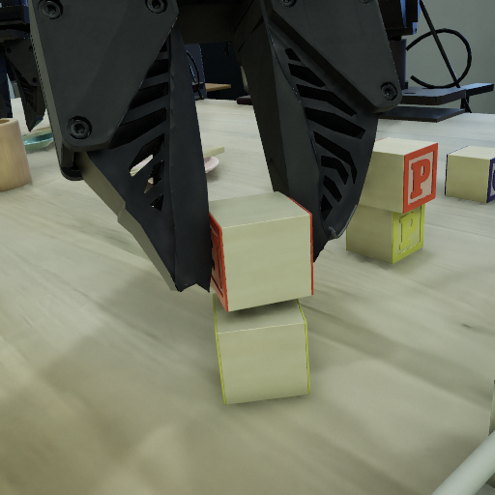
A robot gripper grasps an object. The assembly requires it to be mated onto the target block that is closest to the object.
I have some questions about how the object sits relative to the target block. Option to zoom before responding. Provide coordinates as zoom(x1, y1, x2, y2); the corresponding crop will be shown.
zoom(160, 190, 360, 390)
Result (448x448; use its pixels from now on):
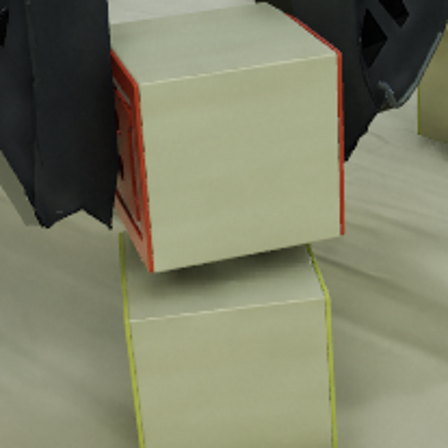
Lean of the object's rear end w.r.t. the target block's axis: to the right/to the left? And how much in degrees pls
Right, 1°
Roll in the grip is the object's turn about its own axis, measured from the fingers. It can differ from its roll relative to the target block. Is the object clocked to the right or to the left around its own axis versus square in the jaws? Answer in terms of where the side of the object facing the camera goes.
Left
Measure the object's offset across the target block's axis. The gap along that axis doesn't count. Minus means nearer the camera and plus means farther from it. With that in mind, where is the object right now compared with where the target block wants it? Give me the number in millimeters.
+3.8 mm
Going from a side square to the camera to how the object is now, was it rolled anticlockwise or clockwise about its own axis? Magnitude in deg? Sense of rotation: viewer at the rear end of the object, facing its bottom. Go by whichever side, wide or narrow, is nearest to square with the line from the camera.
Anticlockwise, 16°
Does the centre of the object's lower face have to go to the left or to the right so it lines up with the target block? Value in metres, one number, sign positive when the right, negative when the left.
-0.0012
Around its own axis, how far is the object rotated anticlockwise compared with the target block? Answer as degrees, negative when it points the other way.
11
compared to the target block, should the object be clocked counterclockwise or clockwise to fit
clockwise
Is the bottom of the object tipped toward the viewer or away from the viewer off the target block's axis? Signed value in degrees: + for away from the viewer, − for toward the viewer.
0
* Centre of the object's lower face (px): [220, 215]
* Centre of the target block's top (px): [216, 261]
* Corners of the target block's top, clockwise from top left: [117, 230], [297, 209], [331, 296], [123, 321]
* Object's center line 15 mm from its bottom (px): [215, 126]
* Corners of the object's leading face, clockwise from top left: [107, 195], [279, 164], [345, 236], [150, 275]
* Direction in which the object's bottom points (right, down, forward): [0.06, 0.93, 0.37]
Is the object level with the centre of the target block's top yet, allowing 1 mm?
No
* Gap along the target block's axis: 0.0060 m
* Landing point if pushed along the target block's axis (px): [223, 249]
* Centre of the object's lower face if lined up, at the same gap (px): [213, 226]
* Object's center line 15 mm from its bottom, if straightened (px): [212, 126]
